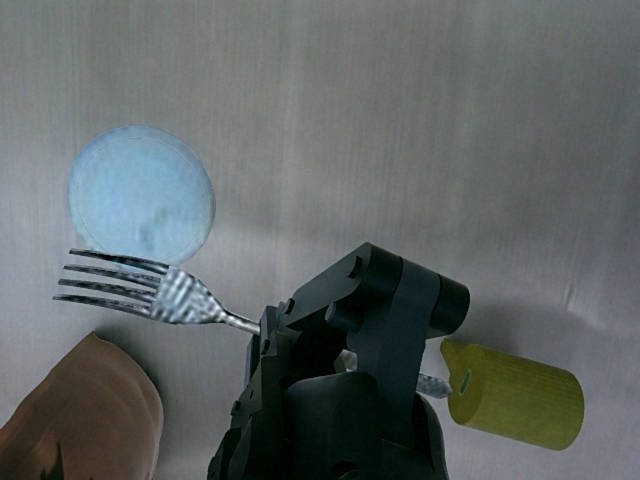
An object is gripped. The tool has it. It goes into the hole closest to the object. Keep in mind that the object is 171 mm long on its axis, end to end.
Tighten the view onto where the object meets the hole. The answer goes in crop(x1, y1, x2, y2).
crop(400, 340, 500, 440)
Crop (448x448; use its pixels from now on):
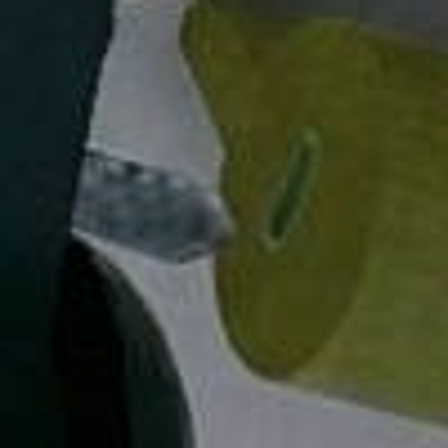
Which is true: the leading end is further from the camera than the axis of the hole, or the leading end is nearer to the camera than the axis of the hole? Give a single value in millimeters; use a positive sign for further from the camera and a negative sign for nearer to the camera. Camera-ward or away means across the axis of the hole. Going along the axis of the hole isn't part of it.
-6.7
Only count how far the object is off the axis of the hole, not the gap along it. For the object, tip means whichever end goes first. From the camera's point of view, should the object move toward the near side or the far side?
Toward the far side.
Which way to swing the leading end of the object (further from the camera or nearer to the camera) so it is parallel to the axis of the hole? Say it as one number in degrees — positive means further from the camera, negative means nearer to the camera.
-13
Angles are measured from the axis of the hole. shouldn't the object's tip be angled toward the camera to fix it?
yes
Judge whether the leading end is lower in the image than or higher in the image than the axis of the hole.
lower
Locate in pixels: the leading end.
[225, 236]
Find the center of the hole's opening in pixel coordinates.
[292, 192]
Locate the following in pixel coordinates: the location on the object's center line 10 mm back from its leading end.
[148, 210]
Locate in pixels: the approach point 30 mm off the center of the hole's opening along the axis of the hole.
[33, 119]
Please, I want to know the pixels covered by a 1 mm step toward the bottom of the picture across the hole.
9.4
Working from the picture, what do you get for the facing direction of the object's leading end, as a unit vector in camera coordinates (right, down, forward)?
[0.88, 0.37, 0.29]
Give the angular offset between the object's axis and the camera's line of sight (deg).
53°
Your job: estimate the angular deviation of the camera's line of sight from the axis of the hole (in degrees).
65°
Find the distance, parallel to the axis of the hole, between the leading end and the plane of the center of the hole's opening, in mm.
9.3 mm
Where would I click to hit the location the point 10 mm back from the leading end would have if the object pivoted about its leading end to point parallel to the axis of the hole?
[136, 211]
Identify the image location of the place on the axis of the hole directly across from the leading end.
[212, 170]
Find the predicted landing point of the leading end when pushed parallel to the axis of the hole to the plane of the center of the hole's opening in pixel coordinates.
[308, 259]
